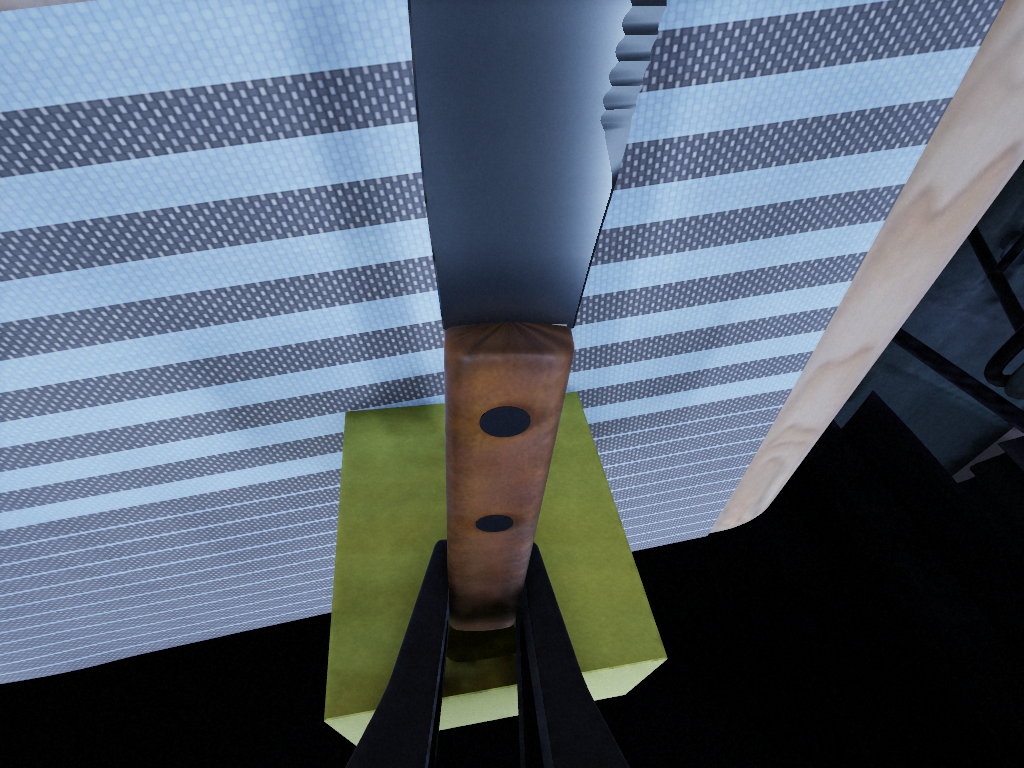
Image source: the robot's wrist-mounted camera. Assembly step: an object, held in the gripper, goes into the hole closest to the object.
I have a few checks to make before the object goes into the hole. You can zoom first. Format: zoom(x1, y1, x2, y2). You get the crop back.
zoom(380, 510, 580, 710)
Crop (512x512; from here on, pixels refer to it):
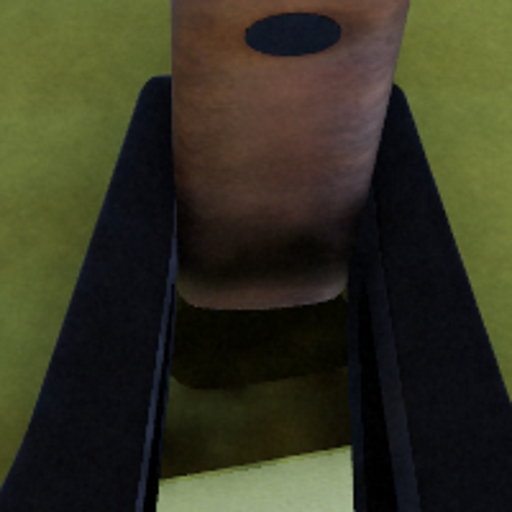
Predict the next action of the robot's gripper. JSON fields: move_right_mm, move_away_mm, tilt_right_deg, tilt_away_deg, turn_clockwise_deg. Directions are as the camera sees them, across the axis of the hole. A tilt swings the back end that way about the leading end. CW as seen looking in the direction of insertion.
{"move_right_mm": 1.5, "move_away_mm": -1.9, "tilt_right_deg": 0, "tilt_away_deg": 1, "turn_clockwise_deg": -6}
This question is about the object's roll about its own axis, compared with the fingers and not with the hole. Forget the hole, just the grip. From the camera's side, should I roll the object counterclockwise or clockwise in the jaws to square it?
clockwise
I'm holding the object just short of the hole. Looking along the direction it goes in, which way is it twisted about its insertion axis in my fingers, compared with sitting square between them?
Counterclockwise
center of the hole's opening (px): (271, 287)
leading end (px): (258, 253)
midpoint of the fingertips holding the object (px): (270, 100)
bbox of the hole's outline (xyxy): [153, 187, 396, 399]
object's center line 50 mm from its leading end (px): (278, 33)
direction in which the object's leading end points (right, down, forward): [-0.07, 0.65, 0.75]
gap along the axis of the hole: 4 mm
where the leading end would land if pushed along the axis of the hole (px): (257, 266)
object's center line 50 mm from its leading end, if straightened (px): (274, 20)
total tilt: 1°
